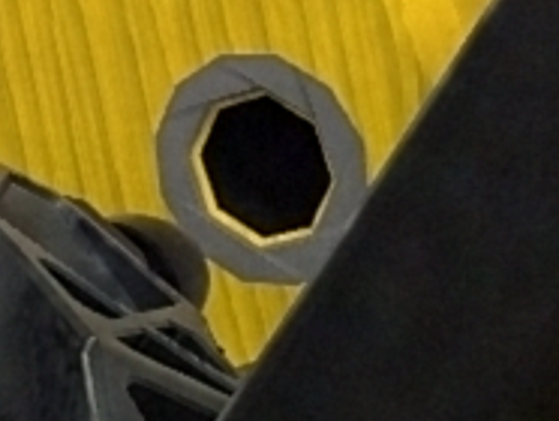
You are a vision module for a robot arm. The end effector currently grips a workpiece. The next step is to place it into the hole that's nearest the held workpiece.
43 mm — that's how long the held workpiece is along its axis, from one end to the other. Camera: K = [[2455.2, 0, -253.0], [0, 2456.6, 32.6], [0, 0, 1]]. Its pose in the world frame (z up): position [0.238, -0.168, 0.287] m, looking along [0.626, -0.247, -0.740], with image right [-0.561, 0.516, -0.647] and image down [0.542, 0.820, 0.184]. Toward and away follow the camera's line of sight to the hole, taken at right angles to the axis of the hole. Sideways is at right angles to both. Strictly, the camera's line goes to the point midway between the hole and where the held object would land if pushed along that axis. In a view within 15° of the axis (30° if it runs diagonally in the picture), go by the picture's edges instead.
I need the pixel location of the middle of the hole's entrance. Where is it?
[259, 169]
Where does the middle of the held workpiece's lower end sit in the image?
[159, 273]
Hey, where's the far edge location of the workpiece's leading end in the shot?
[111, 295]
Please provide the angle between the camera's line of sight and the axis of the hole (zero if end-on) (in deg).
32.3°
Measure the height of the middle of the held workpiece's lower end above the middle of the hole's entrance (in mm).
29.8 mm
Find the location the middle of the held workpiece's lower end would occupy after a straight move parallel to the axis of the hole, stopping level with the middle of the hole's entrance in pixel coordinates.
[329, 189]
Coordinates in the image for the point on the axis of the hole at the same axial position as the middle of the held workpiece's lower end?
[85, 249]
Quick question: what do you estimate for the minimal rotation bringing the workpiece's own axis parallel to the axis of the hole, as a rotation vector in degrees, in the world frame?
[0, 4, 0]
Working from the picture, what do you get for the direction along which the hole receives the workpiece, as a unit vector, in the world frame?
[0.00, 0.00, -1.00]
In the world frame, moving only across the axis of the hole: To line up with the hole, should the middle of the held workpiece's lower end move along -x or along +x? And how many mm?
+x, 5.0 mm
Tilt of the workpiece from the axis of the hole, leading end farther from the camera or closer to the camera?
farther
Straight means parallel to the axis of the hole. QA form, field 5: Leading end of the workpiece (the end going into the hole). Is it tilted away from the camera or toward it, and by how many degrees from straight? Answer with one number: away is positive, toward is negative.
4.1°
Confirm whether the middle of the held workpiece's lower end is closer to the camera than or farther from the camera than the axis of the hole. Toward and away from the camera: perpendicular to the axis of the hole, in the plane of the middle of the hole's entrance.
closer
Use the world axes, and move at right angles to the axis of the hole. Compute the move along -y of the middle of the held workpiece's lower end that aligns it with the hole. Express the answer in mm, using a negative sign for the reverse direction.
5.3
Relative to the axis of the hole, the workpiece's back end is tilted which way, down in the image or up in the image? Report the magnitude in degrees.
up, 0.5°
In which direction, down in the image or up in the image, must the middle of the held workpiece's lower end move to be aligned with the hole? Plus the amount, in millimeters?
up, 4.4 mm
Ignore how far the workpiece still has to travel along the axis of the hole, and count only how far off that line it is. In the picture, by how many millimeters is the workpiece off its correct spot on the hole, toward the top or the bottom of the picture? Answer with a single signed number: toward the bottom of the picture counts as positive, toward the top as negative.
+4.4 mm
